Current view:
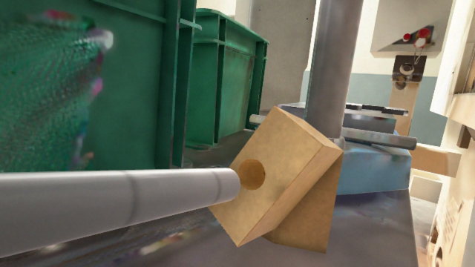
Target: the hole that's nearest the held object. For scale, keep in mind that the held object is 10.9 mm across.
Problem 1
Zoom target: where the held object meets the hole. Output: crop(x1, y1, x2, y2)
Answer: crop(100, 67, 300, 267)
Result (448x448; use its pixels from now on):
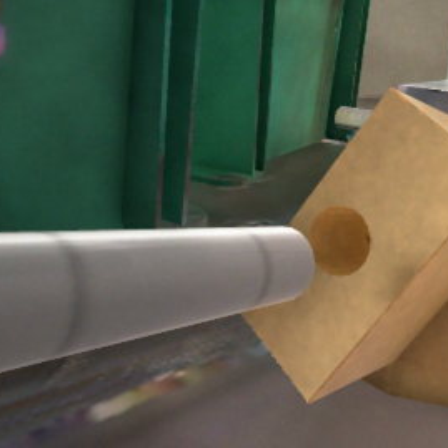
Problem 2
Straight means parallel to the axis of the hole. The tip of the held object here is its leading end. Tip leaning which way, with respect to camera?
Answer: Away from the camera.
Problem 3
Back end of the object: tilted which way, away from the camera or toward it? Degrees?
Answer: Toward the camera, 4.1°
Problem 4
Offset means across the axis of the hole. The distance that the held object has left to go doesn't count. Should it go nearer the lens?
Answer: Yes
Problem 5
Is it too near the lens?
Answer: No
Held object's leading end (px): x=284, y=262
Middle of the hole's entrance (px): x=338, y=240
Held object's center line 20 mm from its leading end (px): x=198, y=274
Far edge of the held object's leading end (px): x=254, y=264
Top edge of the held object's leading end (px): x=282, y=226
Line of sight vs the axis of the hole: 29.8°
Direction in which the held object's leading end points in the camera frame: [0.48, 0.11, 0.87]
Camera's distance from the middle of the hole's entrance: 9.8 cm
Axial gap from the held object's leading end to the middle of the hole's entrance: 16 mm
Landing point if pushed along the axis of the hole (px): x=336, y=257
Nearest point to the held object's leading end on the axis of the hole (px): x=287, y=243
